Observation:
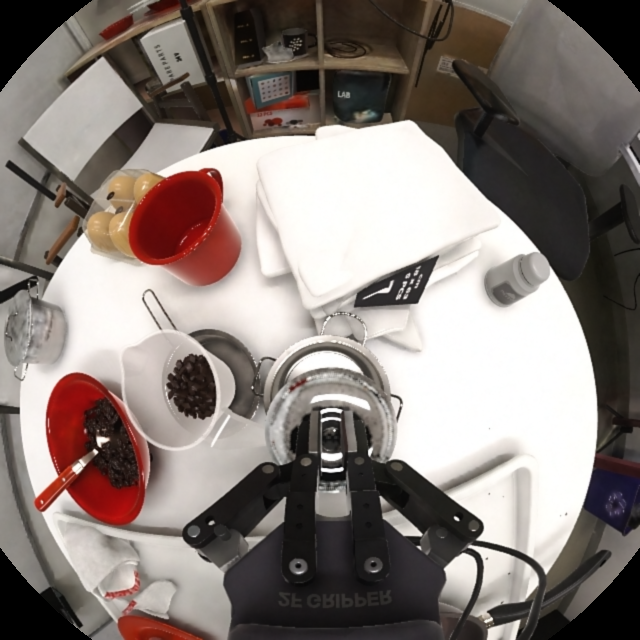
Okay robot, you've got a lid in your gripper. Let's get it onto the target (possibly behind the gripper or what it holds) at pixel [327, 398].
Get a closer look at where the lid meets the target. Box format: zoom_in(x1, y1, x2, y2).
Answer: zoom_in(210, 300, 490, 580)
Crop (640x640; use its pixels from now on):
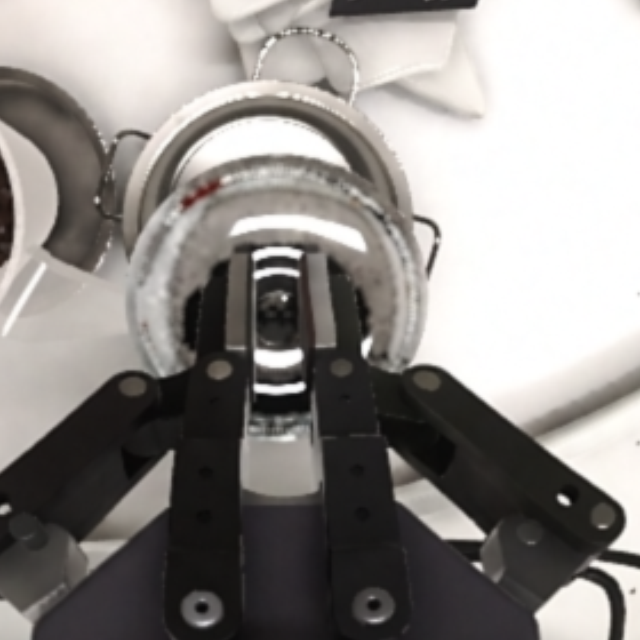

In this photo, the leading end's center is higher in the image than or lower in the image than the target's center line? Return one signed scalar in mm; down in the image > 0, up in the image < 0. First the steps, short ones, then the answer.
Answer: Leading end at (277, 305), target at (267, 226)
Gap along the axis ≈ 15.0 mm
Pushed straight on, it lands at (276, 294)
Its miss has a component of 68.3 px down in the image
Scale that way ≈ 2.95 px/mm
Offset = 68.3 / 2.95 = 23.2 mm
So: +23.2

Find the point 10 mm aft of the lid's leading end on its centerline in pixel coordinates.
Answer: (278, 312)

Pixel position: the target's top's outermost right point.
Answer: (414, 222)

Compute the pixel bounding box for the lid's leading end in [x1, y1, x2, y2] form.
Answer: [125, 154, 426, 440]

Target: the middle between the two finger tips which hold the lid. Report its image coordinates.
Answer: (278, 276)

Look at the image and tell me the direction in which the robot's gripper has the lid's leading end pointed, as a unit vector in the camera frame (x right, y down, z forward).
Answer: [0.02, 0.18, 0.98]

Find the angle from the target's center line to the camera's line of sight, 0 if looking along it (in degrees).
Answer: 7

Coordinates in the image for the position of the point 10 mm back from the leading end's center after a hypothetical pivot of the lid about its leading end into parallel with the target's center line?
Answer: (278, 313)

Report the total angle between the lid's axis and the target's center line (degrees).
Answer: 0
